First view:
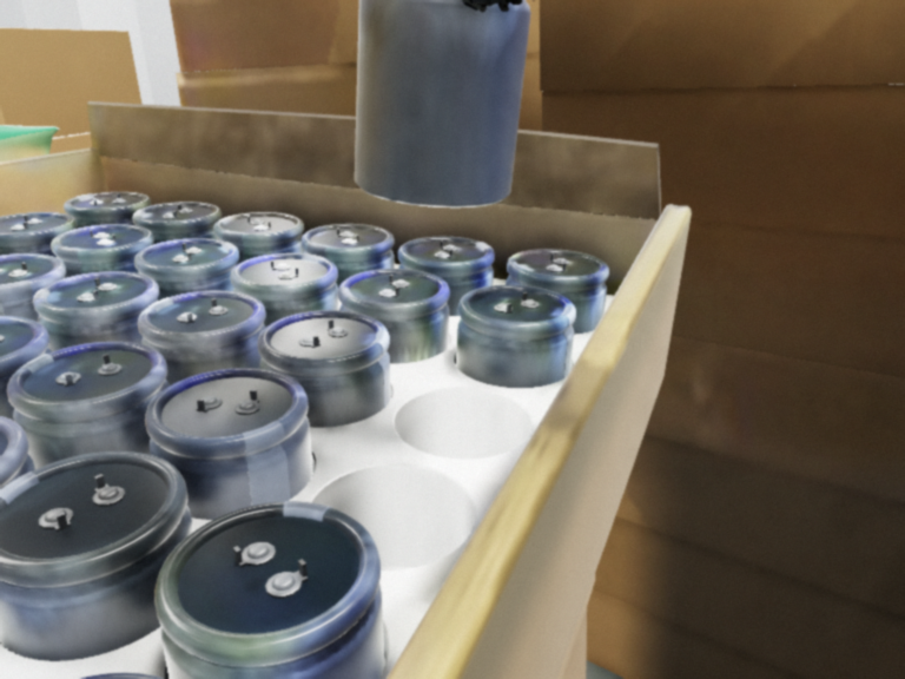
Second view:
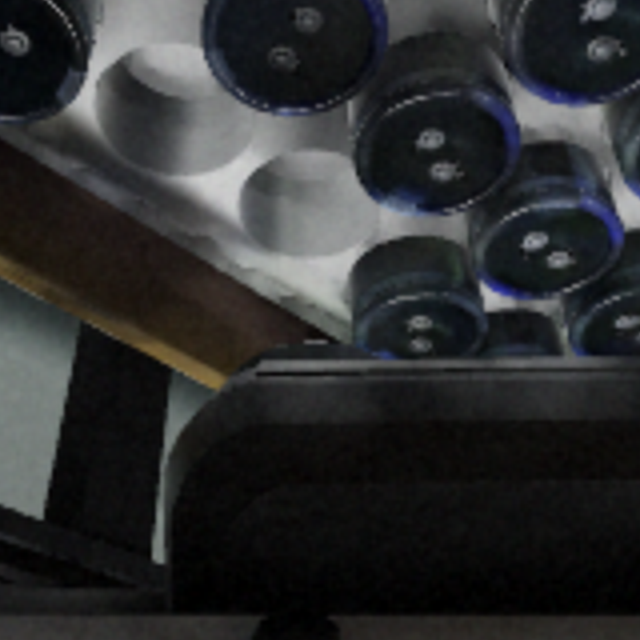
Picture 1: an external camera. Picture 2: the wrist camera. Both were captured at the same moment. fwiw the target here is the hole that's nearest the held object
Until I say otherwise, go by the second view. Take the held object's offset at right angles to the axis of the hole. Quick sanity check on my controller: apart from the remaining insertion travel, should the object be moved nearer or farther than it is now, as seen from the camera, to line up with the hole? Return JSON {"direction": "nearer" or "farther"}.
{"direction": "farther"}

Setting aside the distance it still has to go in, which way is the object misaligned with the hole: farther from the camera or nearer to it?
Nearer

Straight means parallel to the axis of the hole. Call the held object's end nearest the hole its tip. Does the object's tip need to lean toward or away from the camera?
It needs to lean away from the camera.

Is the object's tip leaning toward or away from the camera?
It's leaning toward the camera.

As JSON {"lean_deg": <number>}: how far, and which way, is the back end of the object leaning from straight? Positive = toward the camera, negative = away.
{"lean_deg": -4}
